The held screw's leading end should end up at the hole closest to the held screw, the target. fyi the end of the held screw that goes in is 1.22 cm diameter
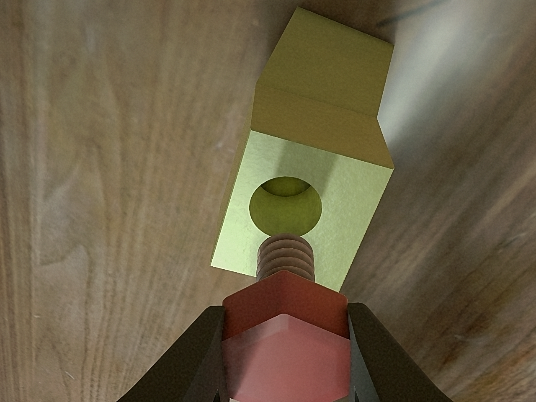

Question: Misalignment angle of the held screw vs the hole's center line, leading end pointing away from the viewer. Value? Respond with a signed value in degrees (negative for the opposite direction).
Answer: -1

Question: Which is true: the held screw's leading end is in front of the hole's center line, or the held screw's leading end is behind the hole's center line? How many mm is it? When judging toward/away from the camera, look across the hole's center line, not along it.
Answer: 5.5 mm behind
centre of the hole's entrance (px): [285, 208]
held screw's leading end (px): [285, 253]
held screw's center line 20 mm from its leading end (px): [285, 316]
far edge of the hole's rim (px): [285, 239]
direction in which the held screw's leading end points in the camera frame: [0.02, -0.52, 0.85]
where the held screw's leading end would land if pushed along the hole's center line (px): [285, 229]
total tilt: 1°
